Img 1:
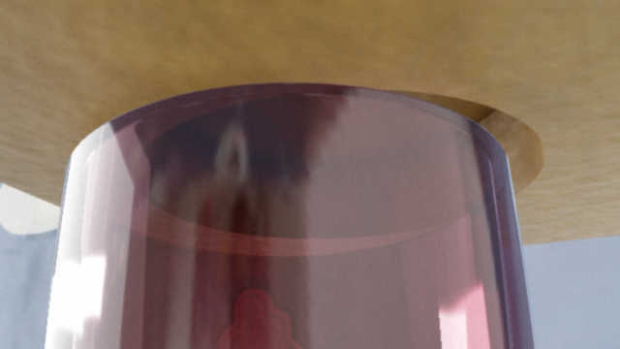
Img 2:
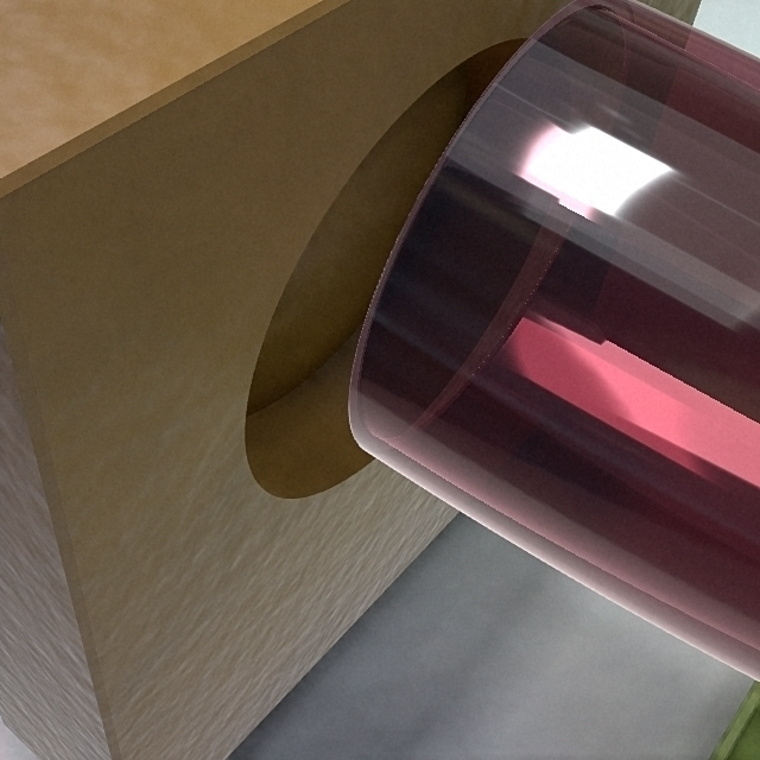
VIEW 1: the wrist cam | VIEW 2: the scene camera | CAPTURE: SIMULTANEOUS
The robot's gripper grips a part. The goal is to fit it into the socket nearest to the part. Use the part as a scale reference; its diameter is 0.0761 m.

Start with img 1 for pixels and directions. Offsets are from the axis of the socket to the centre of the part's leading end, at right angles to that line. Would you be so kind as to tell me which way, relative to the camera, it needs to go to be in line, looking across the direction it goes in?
Away from the camera
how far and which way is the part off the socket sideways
8.9 mm left
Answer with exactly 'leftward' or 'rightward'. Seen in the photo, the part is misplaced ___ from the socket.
leftward
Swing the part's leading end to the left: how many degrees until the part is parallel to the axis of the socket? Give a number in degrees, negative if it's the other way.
0
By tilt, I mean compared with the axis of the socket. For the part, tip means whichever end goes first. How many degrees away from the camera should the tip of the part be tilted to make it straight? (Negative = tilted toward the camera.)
-3°
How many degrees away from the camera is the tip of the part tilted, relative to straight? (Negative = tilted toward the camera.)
3°
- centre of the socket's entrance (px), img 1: [337, 186]
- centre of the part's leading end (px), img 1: [290, 197]
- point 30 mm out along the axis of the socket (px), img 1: [345, 343]
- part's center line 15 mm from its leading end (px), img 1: [291, 278]
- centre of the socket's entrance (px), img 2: [423, 285]
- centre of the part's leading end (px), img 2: [499, 237]
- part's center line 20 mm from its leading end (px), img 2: [614, 300]
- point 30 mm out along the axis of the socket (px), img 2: [590, 390]
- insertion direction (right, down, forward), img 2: [-0.77, -0.53, 0.35]
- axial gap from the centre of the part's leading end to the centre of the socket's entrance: 5.1 mm
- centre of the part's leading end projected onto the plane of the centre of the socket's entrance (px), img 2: [472, 221]
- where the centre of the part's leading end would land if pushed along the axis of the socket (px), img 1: [290, 171]
